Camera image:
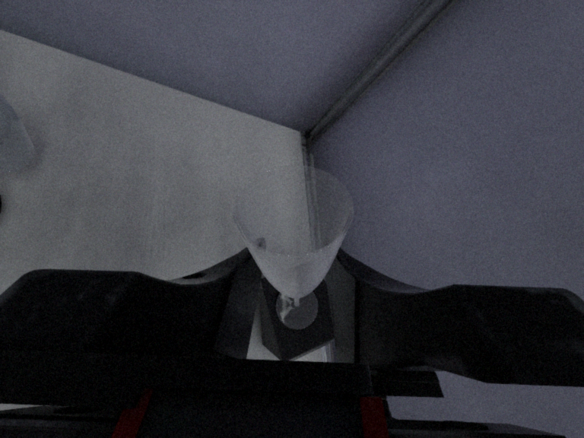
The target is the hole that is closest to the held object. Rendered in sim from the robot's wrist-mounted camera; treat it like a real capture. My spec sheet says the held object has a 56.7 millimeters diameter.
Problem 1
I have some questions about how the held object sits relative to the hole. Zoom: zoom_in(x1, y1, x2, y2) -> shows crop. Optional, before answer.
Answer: zoom_in(210, 200, 380, 370)
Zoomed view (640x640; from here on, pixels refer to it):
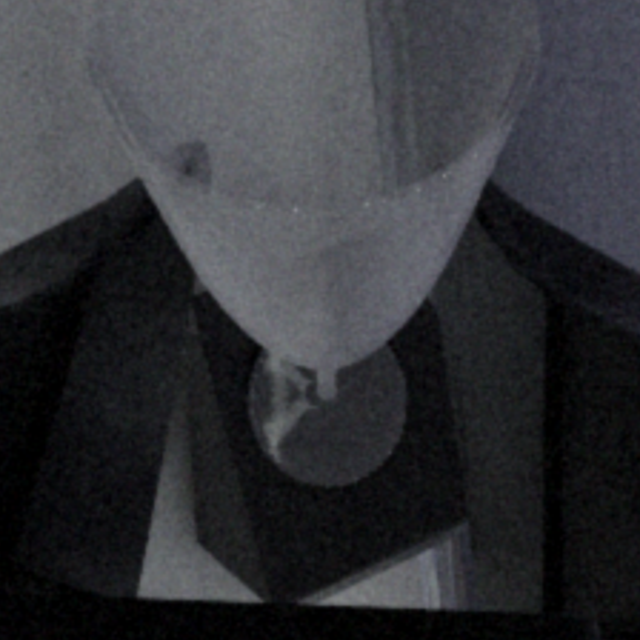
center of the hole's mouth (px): x=323, y=372
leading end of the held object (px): x=327, y=394
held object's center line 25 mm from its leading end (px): x=326, y=377
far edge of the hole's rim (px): x=321, y=296
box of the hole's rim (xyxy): [246, 297, 400, 458]
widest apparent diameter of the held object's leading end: 171 px
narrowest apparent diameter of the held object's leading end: 158 px
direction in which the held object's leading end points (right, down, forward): [0.03, 0.60, 0.80]
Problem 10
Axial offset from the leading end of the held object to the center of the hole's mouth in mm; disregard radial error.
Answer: Can't tell exactly from this far: probably 0 to 16 mm. A closer look would settle it.
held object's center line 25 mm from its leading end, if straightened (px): x=326, y=372
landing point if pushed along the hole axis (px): x=327, y=397
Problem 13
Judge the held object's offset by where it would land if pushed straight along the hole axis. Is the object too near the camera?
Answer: Yes
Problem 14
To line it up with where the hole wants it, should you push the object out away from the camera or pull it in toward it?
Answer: Push out
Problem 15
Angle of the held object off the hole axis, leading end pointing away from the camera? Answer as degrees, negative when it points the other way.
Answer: 3
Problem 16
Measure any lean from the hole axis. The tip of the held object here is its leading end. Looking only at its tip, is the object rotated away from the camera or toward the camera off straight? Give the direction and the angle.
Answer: Away from the camera, 3°
